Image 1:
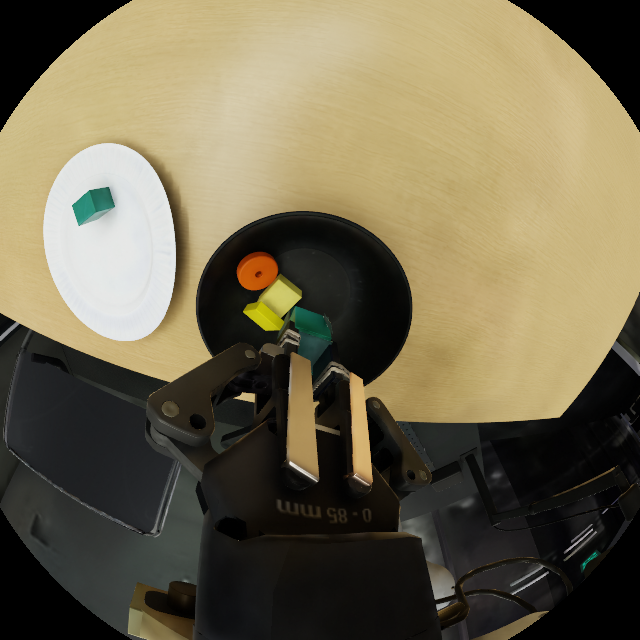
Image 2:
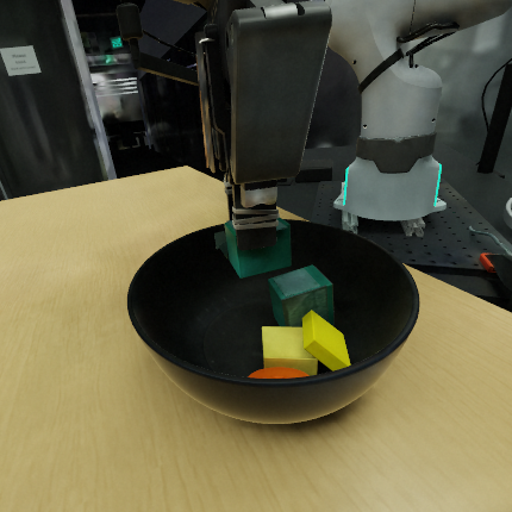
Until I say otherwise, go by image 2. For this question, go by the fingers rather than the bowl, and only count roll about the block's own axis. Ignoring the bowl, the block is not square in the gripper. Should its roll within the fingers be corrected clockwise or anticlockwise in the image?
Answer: Clockwise

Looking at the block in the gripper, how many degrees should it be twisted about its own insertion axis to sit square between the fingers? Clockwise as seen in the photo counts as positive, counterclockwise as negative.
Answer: 7°
